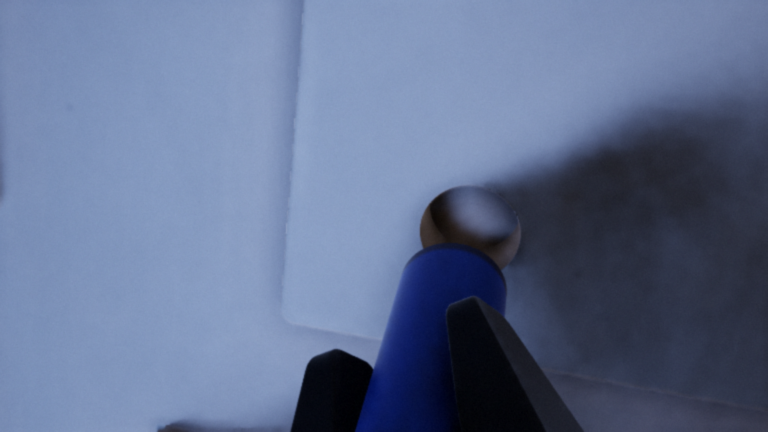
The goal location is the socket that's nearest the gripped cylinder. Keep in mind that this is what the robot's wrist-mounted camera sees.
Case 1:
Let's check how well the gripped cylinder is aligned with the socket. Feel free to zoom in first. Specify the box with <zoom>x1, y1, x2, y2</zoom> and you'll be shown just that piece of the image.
<zoom>240, 12, 660, 432</zoom>
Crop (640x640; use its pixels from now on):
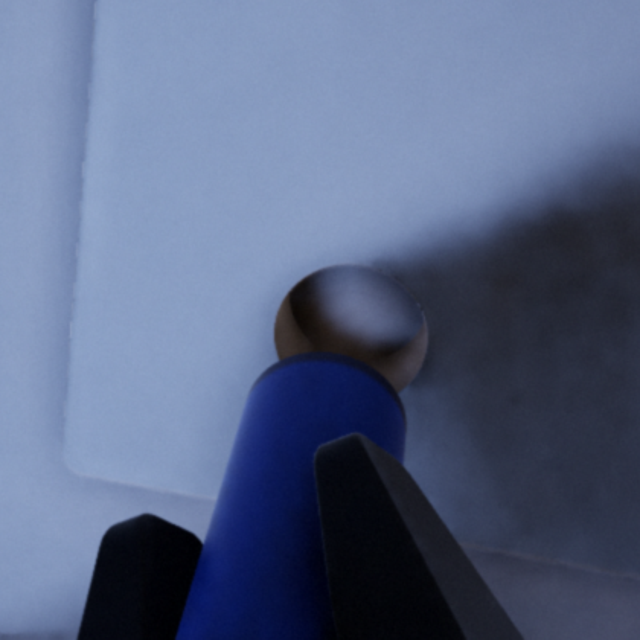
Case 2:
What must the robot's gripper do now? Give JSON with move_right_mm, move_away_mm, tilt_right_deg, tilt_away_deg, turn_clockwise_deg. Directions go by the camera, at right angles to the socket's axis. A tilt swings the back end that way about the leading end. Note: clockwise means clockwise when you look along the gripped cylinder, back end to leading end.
{"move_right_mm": 0.8, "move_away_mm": -2.5, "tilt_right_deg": -1, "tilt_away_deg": -8, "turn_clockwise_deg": 0}
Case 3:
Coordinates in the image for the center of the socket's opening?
[350, 337]
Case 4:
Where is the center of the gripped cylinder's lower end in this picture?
[325, 419]
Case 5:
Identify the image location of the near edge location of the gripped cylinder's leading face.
[339, 350]
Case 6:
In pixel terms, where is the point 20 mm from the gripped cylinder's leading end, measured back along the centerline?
[300, 544]
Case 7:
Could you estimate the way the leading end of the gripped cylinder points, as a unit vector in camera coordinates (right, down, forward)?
[0.18, -0.47, 0.87]
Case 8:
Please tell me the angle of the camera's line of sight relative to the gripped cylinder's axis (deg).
33
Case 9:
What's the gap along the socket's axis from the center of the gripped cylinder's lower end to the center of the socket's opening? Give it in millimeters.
17.0 mm
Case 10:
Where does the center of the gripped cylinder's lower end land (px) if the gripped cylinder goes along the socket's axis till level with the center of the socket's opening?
[338, 356]
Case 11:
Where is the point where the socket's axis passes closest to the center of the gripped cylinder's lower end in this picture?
[337, 399]
